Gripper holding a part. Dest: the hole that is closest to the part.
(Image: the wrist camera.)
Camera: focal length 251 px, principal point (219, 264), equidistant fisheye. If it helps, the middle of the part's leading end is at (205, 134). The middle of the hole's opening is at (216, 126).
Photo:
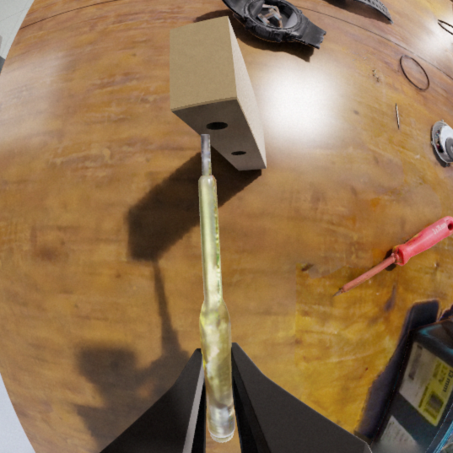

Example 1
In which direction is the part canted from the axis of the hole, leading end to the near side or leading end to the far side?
Near side
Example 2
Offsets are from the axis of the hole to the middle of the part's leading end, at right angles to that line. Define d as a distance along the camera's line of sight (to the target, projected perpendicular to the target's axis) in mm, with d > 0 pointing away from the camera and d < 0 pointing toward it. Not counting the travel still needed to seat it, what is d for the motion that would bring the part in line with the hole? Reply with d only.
-1.5
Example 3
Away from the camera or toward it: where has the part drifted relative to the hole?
Away from it
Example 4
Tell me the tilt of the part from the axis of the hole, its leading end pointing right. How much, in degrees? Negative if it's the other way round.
1
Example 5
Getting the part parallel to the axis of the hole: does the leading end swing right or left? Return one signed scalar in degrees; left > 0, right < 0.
1
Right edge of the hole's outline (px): (228, 125)
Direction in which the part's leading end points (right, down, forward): [-0.04, -0.95, -0.31]
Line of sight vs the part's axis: 78°
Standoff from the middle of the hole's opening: 2.2 mm
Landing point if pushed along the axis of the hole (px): (204, 128)
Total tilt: 8°
